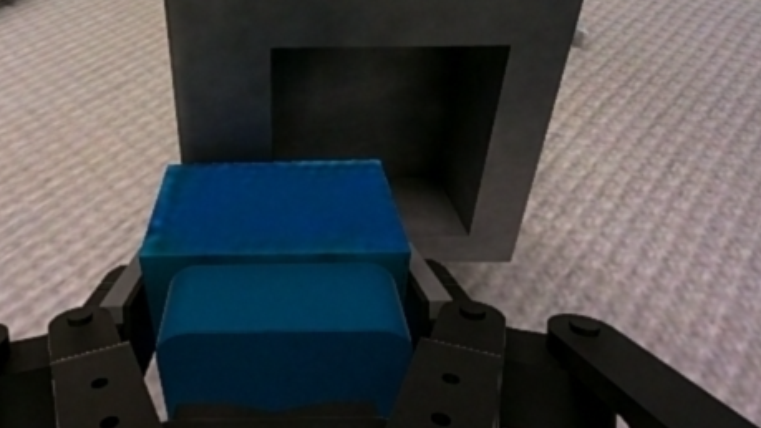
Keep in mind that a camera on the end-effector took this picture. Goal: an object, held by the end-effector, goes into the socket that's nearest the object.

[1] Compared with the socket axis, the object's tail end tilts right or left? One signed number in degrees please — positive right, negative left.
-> -0.1

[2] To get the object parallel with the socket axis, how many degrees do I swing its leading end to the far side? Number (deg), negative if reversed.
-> +0.5

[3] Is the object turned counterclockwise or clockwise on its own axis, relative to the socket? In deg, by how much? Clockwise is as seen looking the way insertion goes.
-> 1.0° counterclockwise

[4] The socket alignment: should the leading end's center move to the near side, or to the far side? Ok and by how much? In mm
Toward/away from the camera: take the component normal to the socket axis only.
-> 27 mm to the near side

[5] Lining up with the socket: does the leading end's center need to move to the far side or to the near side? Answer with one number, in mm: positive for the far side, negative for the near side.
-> -27

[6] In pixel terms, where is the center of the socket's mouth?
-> (379, 151)

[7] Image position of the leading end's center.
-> (275, 244)

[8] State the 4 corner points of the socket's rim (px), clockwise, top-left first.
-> (270, 47), (511, 45), (469, 236), (271, 237)

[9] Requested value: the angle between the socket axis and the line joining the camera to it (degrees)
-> 33.6

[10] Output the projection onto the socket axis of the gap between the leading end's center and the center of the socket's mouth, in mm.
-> 4

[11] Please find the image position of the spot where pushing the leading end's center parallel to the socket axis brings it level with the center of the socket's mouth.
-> (275, 235)

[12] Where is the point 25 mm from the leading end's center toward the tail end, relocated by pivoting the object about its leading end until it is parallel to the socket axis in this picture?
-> (276, 306)
